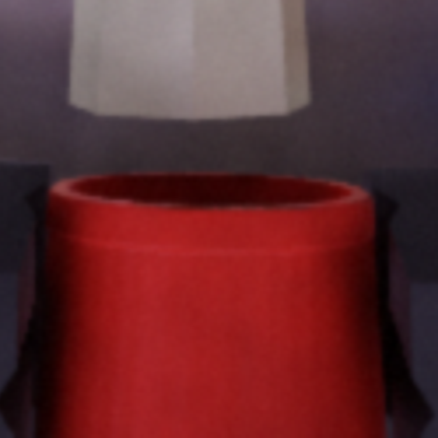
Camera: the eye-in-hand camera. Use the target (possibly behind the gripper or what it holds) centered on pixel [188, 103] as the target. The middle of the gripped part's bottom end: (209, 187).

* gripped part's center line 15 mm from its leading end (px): (210, 406)
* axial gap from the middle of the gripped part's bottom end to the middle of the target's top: 6.1 mm
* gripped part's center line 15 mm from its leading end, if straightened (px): (211, 401)
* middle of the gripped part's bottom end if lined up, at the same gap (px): (188, 174)
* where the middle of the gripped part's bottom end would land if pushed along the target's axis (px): (208, 111)
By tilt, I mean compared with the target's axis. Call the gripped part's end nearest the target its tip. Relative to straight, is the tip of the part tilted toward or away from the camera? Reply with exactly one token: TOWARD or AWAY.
AWAY
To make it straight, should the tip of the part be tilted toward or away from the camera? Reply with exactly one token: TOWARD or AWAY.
TOWARD
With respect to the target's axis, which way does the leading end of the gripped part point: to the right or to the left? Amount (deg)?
right, 0.6°
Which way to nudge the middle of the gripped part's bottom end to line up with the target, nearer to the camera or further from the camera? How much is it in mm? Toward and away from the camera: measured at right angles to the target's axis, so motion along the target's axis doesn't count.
Unclear from this view: somewhere between 1.0 mm nearer and 13.0 mm further. I'd look again from closer, or from another side.
